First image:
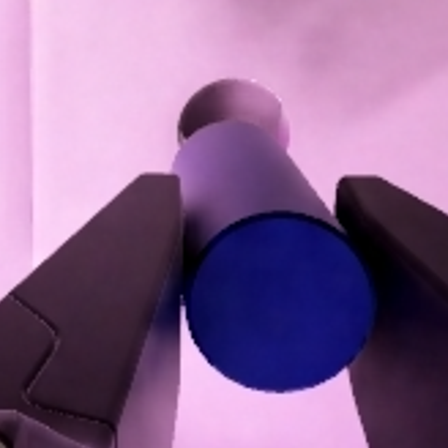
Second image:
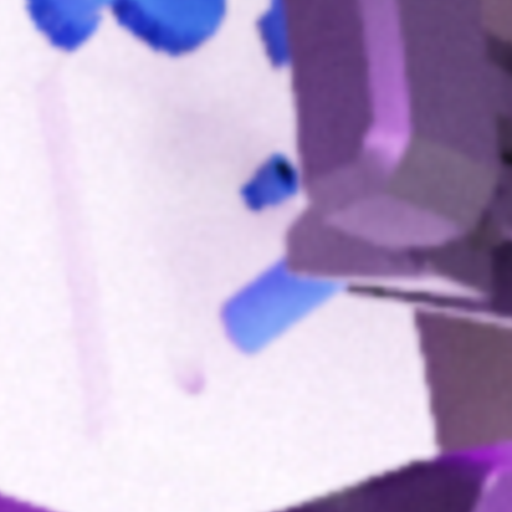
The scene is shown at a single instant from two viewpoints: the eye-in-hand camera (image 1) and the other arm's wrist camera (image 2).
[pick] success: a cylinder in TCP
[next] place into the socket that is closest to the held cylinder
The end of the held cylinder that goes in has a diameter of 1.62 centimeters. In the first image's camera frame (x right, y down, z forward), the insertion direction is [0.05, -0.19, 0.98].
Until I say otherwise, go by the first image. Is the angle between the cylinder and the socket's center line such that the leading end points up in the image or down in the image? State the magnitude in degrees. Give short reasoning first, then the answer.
Leading end at [231, 180]
30 mm back along its center line: [252, 245]
If it were straight, that would be at [247, 261]
The difference has a component of 16.1 px up in the image
At about 9.32 px/mm, that's 16.1 / 9.32 = 1.7 mm
Its rear end leans asin(1.7 / 30) = 3° that way, so its leading end points down in the image
Answer: down, 3°
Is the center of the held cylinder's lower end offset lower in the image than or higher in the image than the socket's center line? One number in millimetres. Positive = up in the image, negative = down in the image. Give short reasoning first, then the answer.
Leading end at [231, 180], socket at [233, 132]
Gap along the axis ≈ 22.5 mm
Pushed straight in, it lands at [222, 140]
Its miss has a component of 7.3 px down in the image
Scale that way ≈ 6.43 px/mm
Offset = 7.3 / 6.43 = 1.1 mm
Answer: -1.1
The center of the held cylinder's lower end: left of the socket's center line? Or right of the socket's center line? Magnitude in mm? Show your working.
Leading end at [231, 180], socket at [233, 132]
Gap along the axis ≈ 22.5 mm
Pushed straight in, it lands at [222, 140]
Its miss has a component of 10.8 px left
Scale that way ≈ 6.64 px/mm
Offset = 10.8 / 6.64 = 1.6 mm
Answer: left, 1.6 mm
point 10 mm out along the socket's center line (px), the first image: [237, 149]
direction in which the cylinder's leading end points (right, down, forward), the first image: [0.04, -0.14, 0.99]
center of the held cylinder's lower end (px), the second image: [239, 328]
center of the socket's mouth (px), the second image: [186, 363]
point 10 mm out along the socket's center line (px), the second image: [211, 346]
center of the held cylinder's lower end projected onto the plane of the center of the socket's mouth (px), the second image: [182, 366]
